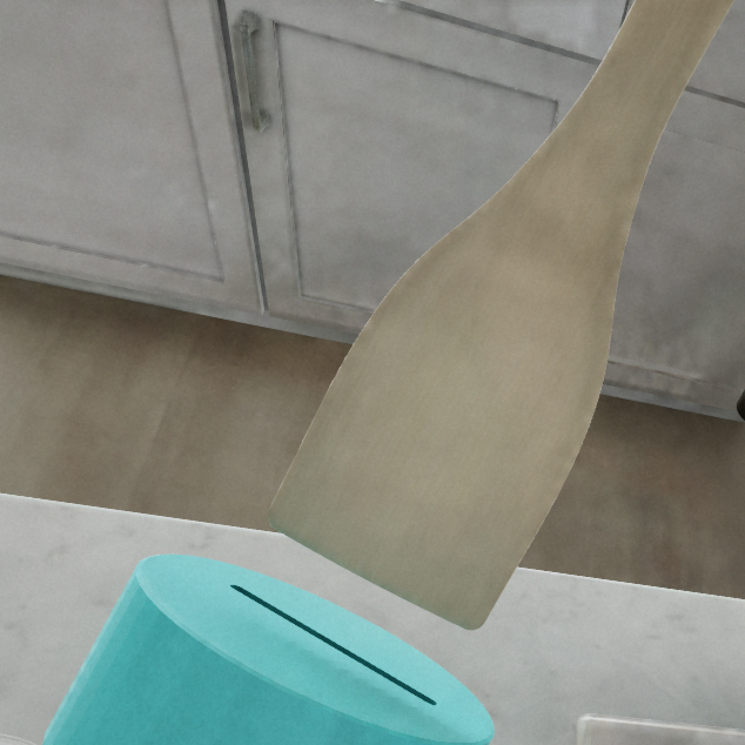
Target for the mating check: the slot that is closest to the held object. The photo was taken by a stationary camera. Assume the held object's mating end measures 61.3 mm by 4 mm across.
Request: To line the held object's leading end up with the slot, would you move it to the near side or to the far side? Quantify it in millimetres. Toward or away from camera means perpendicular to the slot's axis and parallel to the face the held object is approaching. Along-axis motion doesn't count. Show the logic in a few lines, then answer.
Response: Leading end at [371, 582], slot at [333, 644]
Gap along the axis ≈ 19.8 mm
Pushed straight in, it lands at [333, 649]
Its miss has a component of 4.8 px to the near side
Scale that way ≈ 0.99 px/mm
Offset = 4.8 / 0.99 = 4.8 mm
Final answer: Far side, 4.8 mm

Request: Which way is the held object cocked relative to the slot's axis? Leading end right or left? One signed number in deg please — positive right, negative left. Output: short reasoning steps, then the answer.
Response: Leading end at [371, 582]
50 mm back along its center line: [465, 408]
If it were straight, that would be at [468, 410]
The difference has a component of 3.4 px left
At about 4.13 px/mm, that's 3.4 / 4.13 = 0.8 mm
Its rear end leans asin(0.8 / 50) = 1° that way, so its leading end points right
Final answer: 1

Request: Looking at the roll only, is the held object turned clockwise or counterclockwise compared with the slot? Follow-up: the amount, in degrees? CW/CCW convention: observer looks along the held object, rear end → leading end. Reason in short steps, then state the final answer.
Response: Across its leading end, its midline runs from [272, 530] to [465, 632]
Matched to the slot, that would run from [280, 531] to [463, 634]
So it's rolled about 10° counterclockwise
Final answer: Counterclockwise, 10 degrees

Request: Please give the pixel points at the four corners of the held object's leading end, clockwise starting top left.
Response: [270, 530], [274, 530], [466, 631], [465, 633]

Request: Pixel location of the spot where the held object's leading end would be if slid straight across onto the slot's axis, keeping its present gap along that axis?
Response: [370, 578]

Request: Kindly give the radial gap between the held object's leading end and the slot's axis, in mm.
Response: 4.9 mm
